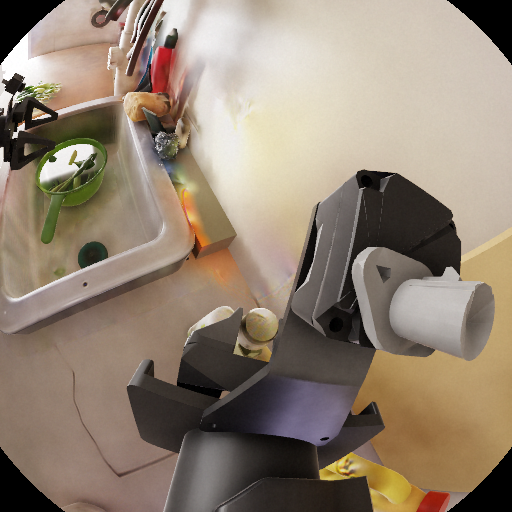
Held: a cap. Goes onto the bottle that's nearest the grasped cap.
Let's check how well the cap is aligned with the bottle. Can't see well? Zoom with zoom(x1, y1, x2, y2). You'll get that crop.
zoom(200, 280, 300, 380)
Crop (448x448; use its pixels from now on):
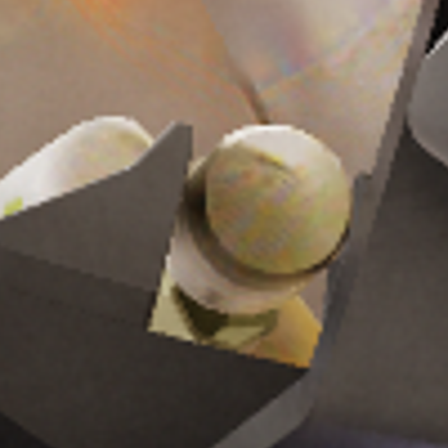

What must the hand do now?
Swing the cap's back end 7° down in the image and 10° farther from the camera, pivoting on its leading end. Move the cap 10.4 mm down in the image and 3.2 mm farther from the camera. Then slide it straight on.

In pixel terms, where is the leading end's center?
(240, 232)

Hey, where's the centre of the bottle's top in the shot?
(230, 290)

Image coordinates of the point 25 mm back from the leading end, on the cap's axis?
(276, 202)

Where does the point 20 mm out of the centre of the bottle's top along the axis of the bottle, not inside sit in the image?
(276, 284)

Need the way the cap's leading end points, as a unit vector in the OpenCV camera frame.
[-0.23, 0.50, 0.83]

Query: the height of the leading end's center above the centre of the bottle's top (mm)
16.5 mm

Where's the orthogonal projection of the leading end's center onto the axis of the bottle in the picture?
(267, 285)

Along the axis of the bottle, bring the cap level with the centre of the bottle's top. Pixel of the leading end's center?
(204, 242)

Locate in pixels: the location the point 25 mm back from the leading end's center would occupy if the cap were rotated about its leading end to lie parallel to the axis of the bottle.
(306, 214)
